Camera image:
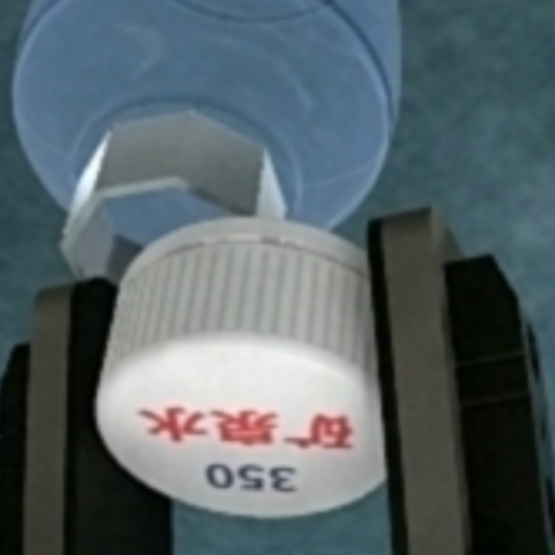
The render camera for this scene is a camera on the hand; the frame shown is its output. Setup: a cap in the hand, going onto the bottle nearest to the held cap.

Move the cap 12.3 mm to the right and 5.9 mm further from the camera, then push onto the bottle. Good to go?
Not yet. That move goes the wrong way. Swing the cap's back end 3 degrees nearer to the camera, pivoting on its leading end. Move the cap 12.3 mm to the left and 5.9 mm further from the camera. Then push it straight on.
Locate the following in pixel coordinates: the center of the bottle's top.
[167, 261]
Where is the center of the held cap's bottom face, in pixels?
[263, 319]
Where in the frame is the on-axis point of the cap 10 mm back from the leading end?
[253, 390]
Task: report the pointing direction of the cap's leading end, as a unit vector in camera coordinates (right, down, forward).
[0.10, -0.79, 0.60]
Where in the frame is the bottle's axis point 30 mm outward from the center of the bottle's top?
[127, 455]
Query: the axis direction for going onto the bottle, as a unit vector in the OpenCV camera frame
[0.09, -0.76, 0.65]
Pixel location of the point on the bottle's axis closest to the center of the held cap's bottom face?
[152, 335]
